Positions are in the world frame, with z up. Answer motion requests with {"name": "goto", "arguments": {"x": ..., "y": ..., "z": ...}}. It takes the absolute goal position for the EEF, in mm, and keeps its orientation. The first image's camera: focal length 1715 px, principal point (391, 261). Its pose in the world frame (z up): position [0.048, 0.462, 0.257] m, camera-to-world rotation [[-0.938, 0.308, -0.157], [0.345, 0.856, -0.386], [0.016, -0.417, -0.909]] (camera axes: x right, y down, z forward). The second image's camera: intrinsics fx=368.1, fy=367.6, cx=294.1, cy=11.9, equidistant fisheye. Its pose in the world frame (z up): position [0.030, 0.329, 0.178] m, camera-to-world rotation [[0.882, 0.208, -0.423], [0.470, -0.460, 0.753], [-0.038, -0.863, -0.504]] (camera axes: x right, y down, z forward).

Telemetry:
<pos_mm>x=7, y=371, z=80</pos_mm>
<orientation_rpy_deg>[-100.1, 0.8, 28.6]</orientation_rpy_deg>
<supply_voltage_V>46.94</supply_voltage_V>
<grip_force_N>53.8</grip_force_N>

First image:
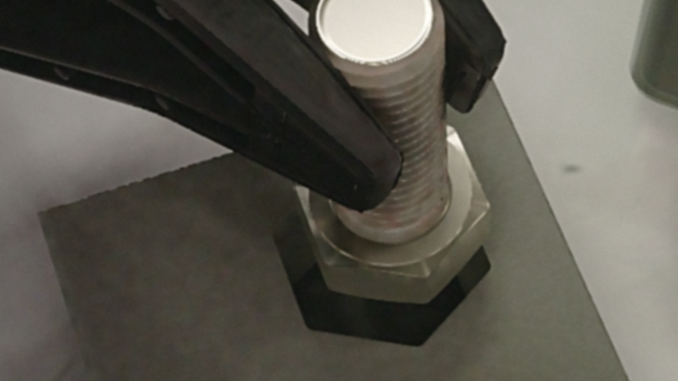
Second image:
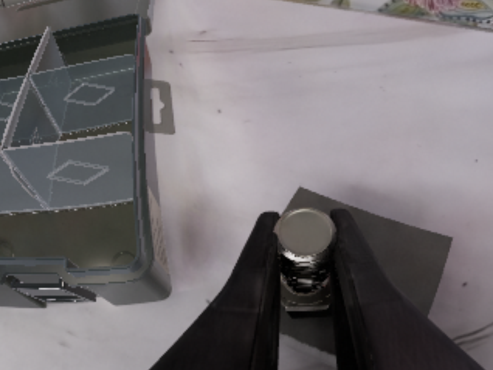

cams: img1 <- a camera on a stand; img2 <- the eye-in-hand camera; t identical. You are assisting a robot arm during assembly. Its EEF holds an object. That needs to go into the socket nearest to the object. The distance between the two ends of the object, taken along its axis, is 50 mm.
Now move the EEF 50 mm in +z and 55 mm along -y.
{"name": "goto", "arguments": {"x": 7, "y": 316, "z": 130}}

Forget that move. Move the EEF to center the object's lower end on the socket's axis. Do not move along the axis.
{"name": "goto", "arguments": {"x": 9, "y": 372, "z": 80}}
